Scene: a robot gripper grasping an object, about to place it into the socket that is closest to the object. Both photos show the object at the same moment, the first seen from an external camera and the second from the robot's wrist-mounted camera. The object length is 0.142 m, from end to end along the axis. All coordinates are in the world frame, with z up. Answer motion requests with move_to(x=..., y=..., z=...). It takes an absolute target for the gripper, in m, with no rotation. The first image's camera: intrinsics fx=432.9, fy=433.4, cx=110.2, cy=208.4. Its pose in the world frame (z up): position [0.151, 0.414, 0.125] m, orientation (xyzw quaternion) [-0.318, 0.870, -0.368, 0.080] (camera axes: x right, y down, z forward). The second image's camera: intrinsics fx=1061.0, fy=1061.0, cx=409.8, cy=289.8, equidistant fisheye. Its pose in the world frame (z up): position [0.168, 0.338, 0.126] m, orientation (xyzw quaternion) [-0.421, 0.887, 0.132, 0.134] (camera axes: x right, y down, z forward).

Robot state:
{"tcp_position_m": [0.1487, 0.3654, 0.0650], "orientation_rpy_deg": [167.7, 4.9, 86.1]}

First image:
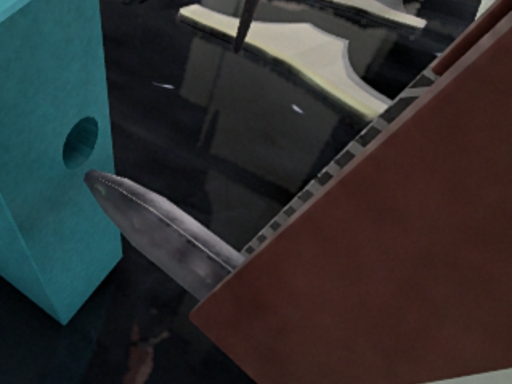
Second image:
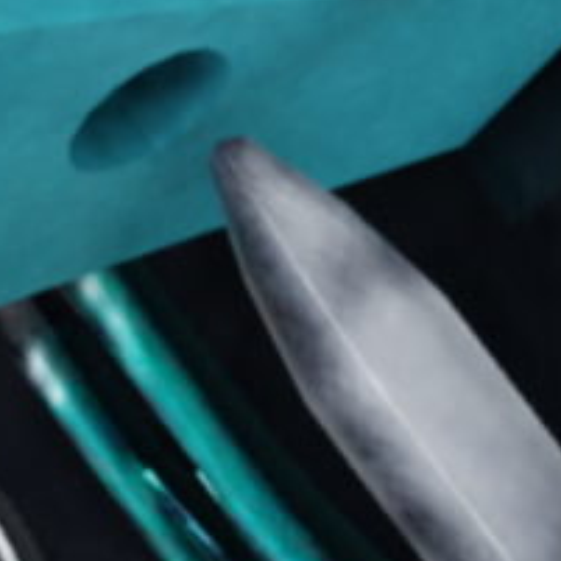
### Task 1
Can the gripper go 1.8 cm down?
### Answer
move_to(x=0.1487, y=0.3654, z=0.0470)
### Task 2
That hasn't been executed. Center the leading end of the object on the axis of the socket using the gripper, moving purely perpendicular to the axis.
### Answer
move_to(x=0.1487, y=0.3651, z=0.0710)
